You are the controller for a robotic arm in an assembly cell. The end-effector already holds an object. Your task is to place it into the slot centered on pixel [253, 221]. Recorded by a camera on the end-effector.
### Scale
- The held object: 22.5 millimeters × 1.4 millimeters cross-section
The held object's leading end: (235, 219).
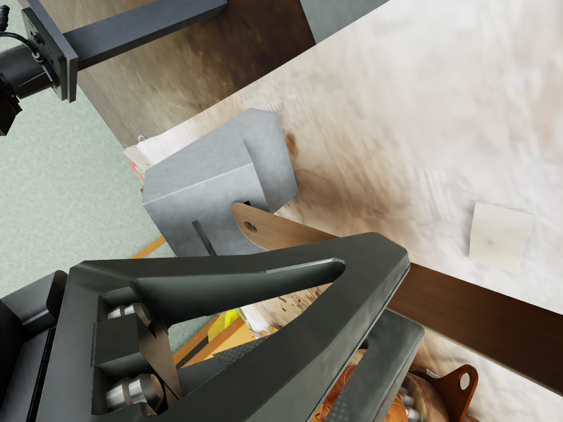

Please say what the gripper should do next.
Tilt the object's rear end 27° to the left and 12° away from the viewer, pivoting on its leading end. Move the object 7.7 mm to the right and 6.0 mm away from the viewer. Then push it straight in.
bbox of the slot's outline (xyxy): [242, 200, 263, 239]
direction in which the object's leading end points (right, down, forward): [-0.63, -0.21, 0.75]
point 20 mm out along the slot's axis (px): (263, 247)
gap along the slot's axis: 2.4 mm
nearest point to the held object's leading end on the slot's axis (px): (254, 223)
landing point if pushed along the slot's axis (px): (234, 216)
